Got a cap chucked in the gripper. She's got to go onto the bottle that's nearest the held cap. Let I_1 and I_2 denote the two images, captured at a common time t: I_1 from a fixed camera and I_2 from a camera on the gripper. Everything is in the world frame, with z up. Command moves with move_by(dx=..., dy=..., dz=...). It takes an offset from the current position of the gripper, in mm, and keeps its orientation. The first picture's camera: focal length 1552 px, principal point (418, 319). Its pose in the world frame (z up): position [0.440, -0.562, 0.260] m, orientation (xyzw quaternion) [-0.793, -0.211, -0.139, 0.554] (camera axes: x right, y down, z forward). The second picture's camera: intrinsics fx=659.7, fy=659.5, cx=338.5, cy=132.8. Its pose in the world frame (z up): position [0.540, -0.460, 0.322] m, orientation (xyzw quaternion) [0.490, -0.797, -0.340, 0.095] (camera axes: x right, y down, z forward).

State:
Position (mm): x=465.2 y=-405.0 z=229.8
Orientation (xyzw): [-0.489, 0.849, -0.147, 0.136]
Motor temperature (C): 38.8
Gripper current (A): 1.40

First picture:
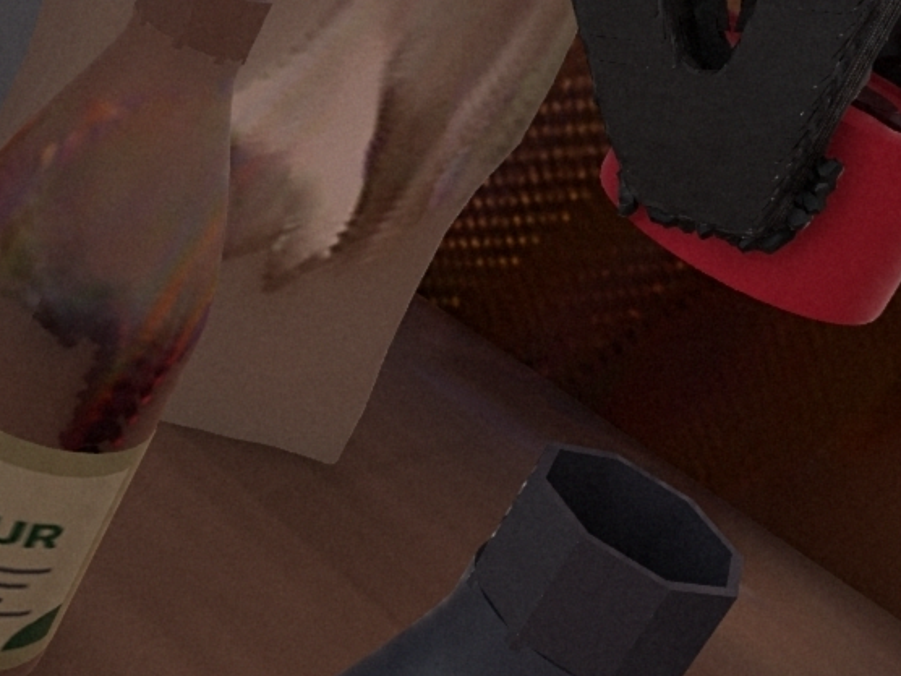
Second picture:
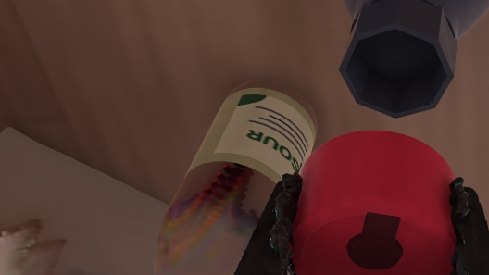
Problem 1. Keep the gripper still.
move_by(dx=0.0, dy=0.0, dz=0.0)

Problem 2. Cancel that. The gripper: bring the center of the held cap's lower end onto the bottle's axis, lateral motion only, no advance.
move_by(dx=6.4, dy=-3.4, dz=0.0)
